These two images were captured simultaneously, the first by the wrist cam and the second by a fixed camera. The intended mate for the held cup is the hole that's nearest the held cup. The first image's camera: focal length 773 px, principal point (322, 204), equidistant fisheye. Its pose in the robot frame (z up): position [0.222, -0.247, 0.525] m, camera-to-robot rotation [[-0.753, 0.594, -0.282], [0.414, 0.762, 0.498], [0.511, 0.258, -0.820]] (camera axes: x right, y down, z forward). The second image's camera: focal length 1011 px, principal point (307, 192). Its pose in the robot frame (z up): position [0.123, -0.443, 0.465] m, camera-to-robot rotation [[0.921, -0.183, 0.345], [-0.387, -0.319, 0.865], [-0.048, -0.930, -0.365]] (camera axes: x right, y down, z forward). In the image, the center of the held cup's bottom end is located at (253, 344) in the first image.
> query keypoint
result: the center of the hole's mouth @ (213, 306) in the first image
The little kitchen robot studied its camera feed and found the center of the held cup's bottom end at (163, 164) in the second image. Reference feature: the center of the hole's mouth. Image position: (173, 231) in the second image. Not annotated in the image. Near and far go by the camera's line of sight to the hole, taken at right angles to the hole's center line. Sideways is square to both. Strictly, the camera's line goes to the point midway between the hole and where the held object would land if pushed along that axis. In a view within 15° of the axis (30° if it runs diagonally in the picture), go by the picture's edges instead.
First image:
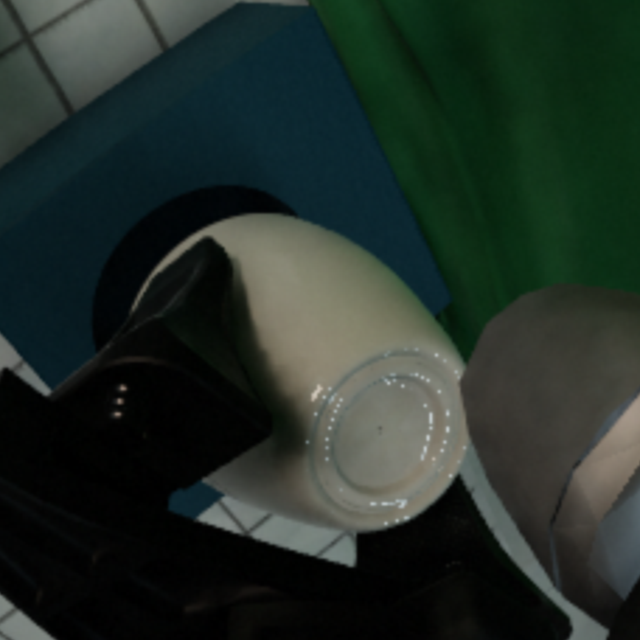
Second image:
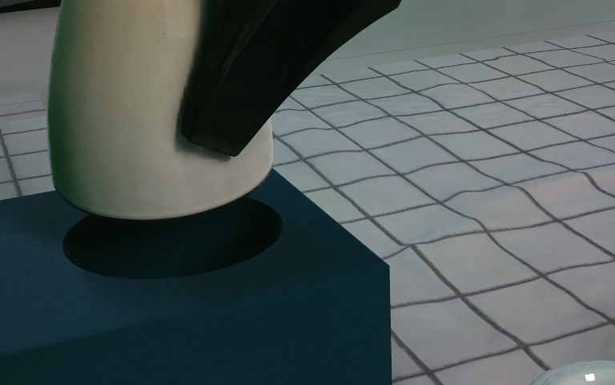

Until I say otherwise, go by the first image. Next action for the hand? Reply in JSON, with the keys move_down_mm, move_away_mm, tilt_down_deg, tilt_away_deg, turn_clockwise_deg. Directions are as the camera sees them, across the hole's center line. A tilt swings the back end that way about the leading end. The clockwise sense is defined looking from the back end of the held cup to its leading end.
{"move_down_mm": -0.2, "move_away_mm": -3.2, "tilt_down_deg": 4, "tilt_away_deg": 11, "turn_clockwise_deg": 0}
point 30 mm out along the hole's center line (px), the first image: (256, 346)
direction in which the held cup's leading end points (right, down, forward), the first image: [-0.44, -0.09, 0.89]
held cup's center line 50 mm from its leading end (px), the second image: (151, 30)
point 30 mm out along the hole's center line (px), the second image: (165, 150)
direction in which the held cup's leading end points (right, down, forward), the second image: [0.00, 0.84, 0.54]
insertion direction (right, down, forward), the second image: [0.05, 0.93, 0.36]
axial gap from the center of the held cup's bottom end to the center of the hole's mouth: 24.0 mm
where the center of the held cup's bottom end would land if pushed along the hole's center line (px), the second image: (170, 228)
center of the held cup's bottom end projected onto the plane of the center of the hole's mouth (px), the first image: (219, 313)
